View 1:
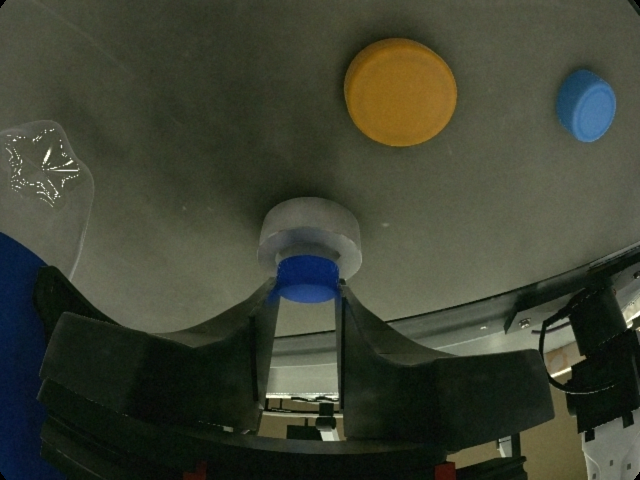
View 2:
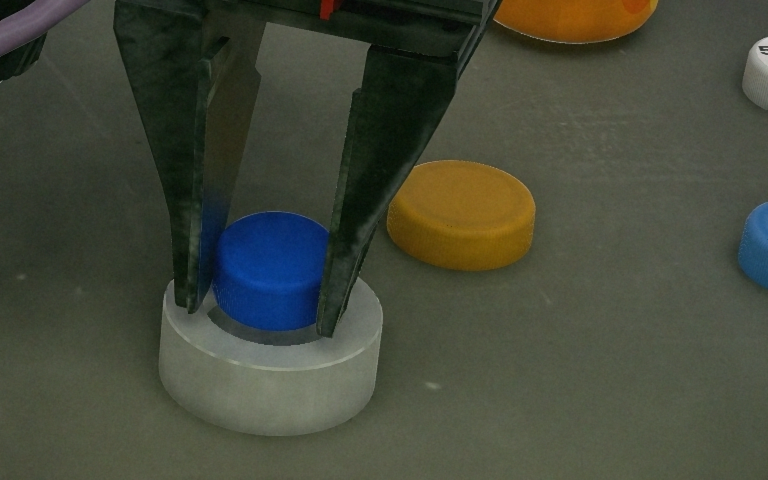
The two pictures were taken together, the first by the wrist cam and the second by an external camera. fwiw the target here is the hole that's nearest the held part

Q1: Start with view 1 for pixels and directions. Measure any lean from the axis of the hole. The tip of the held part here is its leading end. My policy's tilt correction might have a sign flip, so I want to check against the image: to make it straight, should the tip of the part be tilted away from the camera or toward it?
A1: The tip should be tilted away from the camera.

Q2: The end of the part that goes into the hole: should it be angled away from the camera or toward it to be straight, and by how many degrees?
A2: Away from the camera, 8°
